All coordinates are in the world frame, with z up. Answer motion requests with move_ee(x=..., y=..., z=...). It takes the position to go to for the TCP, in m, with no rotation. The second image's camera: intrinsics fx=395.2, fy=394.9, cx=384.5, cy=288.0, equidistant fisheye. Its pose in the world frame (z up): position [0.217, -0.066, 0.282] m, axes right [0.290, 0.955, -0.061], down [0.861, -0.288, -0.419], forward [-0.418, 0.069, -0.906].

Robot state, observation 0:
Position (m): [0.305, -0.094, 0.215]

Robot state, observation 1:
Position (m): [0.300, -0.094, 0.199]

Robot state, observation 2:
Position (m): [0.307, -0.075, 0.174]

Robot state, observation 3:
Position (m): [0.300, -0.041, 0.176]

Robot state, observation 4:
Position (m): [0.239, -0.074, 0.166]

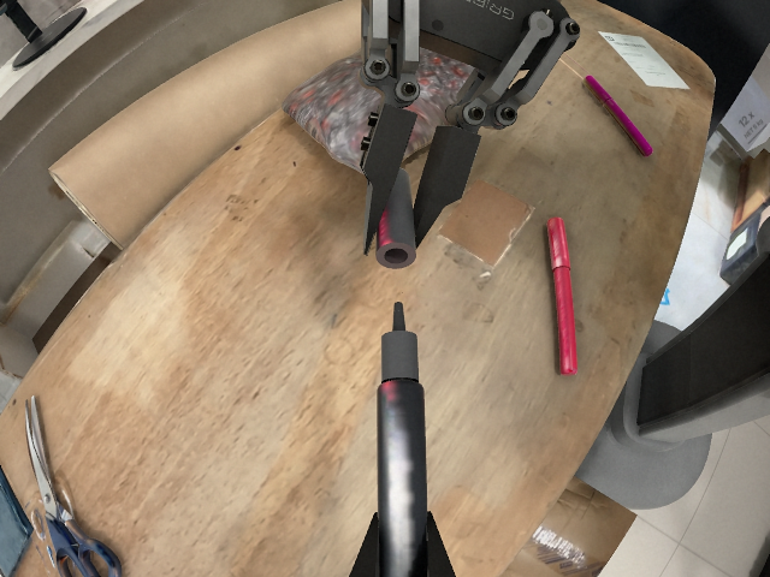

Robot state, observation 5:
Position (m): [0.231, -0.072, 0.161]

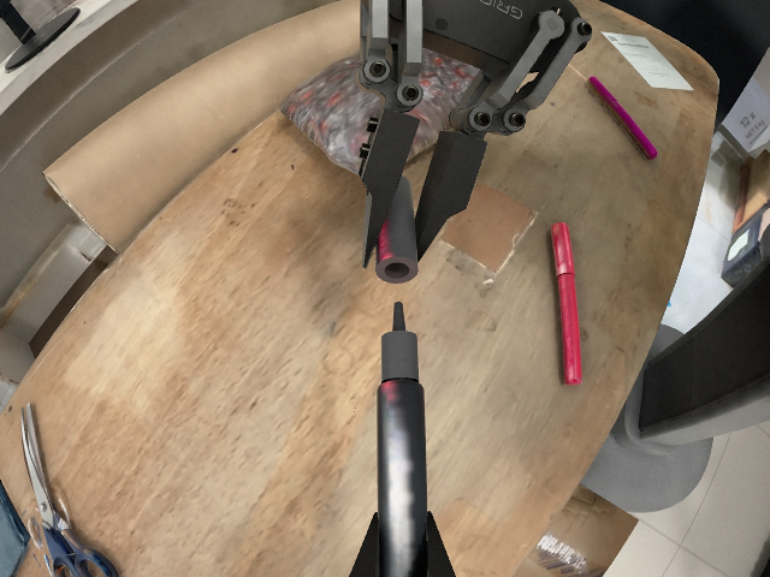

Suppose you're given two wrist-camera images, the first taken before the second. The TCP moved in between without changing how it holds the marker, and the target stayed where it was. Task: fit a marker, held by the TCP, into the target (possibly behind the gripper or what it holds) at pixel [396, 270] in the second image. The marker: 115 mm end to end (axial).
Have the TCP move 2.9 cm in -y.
move_ee(x=0.231, y=-0.101, z=0.161)

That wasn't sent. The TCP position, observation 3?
[0.300, -0.041, 0.176]

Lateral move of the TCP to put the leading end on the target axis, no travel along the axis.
move_ee(x=0.231, y=-0.072, z=0.161)
